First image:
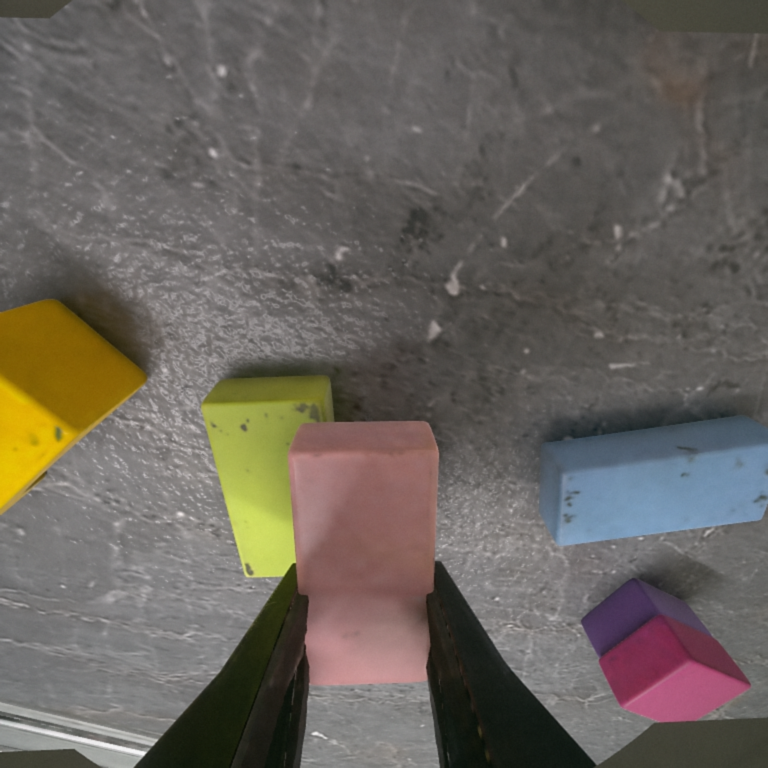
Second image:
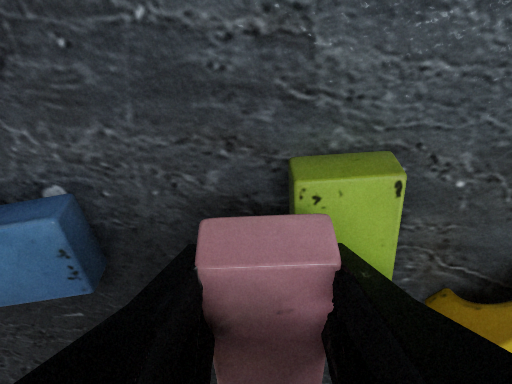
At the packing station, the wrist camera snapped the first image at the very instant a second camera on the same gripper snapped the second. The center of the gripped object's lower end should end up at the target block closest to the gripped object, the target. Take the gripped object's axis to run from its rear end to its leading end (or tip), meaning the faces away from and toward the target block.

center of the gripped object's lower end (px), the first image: (366, 533)
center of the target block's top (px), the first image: (278, 500)
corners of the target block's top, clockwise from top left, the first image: (196, 403), (323, 398), (342, 575), (243, 580)
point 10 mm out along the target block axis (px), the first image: (270, 528)
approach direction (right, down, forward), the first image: [-0.03, -0.43, 0.90]
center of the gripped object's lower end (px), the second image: (266, 294)
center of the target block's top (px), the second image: (345, 266)
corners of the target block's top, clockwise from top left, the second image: (293, 181), (410, 173), (386, 332), (296, 338)
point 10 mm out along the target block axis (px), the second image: (353, 291)
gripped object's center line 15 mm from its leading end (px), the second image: (269, 346)
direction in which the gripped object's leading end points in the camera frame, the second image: [-0.03, -0.64, 0.77]
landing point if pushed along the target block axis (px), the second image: (265, 267)
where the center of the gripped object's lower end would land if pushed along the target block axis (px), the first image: (366, 502)

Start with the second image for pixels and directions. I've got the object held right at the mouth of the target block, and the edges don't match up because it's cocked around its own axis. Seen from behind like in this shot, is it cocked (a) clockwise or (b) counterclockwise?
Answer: a

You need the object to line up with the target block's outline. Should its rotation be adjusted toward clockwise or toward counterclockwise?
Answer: It should be adjusted toward counterclockwise.

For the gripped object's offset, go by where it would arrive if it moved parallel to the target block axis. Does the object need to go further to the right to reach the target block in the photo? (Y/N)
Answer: Y

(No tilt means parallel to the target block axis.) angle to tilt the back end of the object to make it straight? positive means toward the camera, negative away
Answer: +9°

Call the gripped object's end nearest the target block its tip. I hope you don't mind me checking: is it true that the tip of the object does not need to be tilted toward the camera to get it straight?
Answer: Yes

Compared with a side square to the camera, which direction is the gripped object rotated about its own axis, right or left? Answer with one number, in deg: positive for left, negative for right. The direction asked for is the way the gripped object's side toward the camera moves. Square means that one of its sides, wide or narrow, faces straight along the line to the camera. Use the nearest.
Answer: -1

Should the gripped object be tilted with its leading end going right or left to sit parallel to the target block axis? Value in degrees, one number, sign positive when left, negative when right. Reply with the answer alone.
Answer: +1

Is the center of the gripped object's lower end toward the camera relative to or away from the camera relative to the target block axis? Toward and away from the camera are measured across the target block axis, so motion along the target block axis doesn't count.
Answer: toward

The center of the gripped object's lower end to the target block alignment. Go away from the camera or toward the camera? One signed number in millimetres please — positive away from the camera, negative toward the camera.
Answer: +5.0
